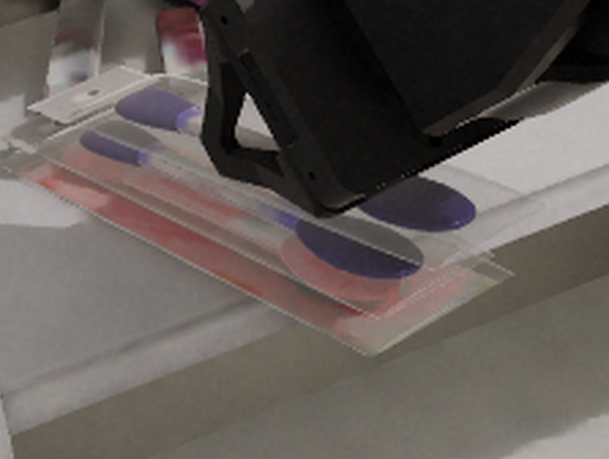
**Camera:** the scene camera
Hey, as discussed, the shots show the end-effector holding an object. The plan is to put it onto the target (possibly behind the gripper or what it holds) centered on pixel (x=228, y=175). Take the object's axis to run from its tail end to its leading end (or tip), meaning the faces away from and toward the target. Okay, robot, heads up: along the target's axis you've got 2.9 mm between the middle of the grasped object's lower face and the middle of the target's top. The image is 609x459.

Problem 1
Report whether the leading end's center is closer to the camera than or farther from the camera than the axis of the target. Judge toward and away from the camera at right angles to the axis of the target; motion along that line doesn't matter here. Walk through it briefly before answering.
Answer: Leading end at [245, 154], target at [228, 175]
Gap along the axis ≈ 2.9 mm
Pushed straight on, it lands at [246, 162]
Its miss has a component of 10.9 px farther from the camera
Scale that way ≈ 1.41 px/mm
Offset = 10.9 / 1.41 = 7.7 mm
Answer: farther
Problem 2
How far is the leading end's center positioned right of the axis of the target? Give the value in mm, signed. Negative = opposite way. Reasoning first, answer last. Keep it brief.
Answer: Leading end at [245, 154], target at [228, 175]
Gap along the axis ≈ 2.9 mm
Pushed straight on, it lands at [246, 162]
Its miss has a component of 20.3 px right
Scale that way ≈ 3.16 px/mm
Offset = 20.3 / 3.16 = 6.4 mm
Answer: 6.4
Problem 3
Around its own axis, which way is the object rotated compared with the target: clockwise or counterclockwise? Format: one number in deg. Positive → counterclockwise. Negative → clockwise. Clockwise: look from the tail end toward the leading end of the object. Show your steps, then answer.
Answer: Across its leading end, its midline runs from [192, 180] to [296, 128]
Matched to the target, that would run from [192, 180] to [296, 128]
So it's rolled about 0°
Answer: 0
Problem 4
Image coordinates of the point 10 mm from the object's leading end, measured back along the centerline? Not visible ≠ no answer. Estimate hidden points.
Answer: [240, 126]
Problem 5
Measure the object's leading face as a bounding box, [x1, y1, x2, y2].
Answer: [27, 69, 535, 275]
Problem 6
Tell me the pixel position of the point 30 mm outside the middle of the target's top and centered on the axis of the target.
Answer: [215, 90]
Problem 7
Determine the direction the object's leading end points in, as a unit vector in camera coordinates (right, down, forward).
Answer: [0.22, 0.92, 0.34]
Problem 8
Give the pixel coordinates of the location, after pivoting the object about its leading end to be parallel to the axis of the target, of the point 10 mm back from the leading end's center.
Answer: [241, 126]
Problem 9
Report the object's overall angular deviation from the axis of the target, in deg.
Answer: 1
